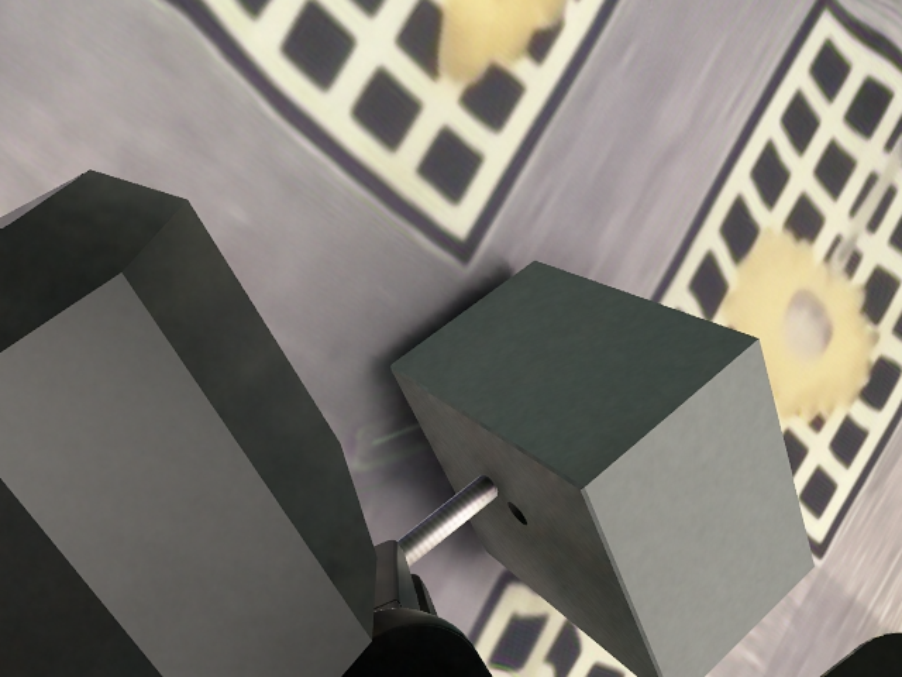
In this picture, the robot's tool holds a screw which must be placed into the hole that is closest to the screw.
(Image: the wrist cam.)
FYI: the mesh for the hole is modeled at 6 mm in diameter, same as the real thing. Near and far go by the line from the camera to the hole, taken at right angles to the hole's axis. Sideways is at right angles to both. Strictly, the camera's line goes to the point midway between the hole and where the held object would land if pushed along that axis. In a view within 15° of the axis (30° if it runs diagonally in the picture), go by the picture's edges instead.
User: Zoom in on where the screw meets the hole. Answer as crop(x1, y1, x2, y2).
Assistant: crop(390, 400, 570, 580)
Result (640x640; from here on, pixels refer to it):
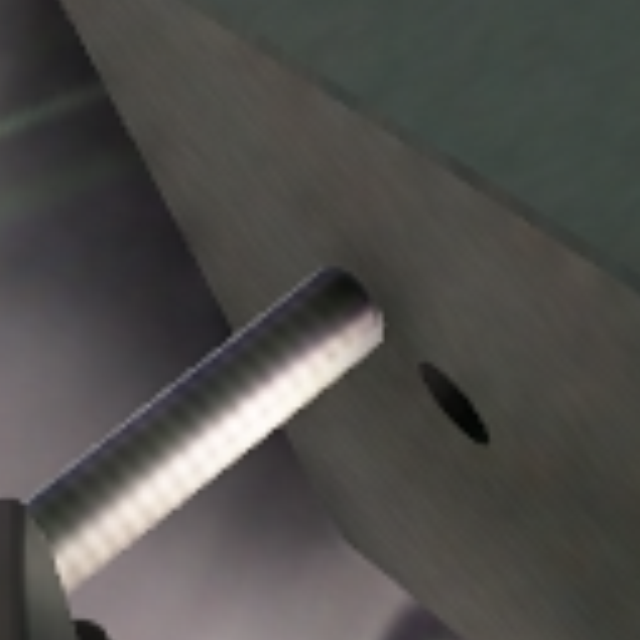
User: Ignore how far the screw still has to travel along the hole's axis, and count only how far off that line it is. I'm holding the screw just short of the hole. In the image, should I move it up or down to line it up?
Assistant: down
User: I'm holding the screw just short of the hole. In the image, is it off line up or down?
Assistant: up
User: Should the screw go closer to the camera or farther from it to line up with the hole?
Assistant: Farther
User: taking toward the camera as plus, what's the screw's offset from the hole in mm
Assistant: +4.1 mm
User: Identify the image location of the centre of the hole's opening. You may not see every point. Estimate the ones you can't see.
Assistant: (454, 403)
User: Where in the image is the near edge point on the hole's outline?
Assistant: (465, 395)
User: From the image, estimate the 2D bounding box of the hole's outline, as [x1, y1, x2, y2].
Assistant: [419, 362, 489, 444]
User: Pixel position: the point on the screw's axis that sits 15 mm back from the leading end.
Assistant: (158, 458)
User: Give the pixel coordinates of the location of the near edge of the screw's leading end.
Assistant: (369, 288)
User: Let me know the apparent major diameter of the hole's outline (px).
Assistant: 105
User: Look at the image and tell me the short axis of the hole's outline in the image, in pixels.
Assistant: 26
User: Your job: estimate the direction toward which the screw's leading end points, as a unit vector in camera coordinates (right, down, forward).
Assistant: [0.77, -0.56, 0.30]
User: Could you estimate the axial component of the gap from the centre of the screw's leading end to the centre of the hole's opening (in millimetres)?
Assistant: 1.4
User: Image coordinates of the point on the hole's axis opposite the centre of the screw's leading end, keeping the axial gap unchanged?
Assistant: (436, 418)
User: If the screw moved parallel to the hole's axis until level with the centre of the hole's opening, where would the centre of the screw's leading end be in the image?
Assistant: (379, 282)
